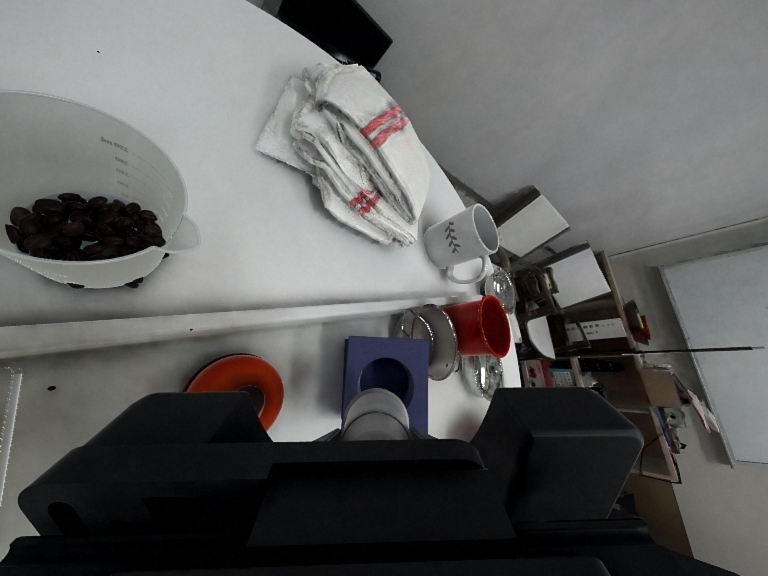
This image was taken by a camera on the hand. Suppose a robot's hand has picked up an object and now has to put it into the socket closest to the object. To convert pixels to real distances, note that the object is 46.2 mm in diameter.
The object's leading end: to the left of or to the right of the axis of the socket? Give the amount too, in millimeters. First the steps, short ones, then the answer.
Leading end at (376, 422), socket at (385, 387)
Gap along the axis ≈ 40.9 mm
Pushed straight in, it lands at (375, 409)
Its miss has a component of 9.9 px left
Scale that way ≈ 1.15 px/mm
Offset = 9.9 / 1.15 = 8.6 mm
Answer: Left, 8.6 mm
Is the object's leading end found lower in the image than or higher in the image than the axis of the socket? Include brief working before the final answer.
Leading end at (376, 422), socket at (385, 387)
Gap along the axis ≈ 40.9 mm
Pushed straight in, it lands at (375, 409)
Its miss has a component of 22.9 px toward the bottom of the picture
Scale that way ≈ 1.24 px/mm
Offset = 22.9 / 1.24 = 18.5 mm
Answer: Lower
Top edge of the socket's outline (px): (385, 357)
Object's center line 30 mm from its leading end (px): (375, 437)
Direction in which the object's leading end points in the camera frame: [-0.03, 0.24, 0.97]
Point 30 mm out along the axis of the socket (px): (387, 392)
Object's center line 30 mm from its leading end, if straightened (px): (376, 436)
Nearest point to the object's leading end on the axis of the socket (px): (388, 394)
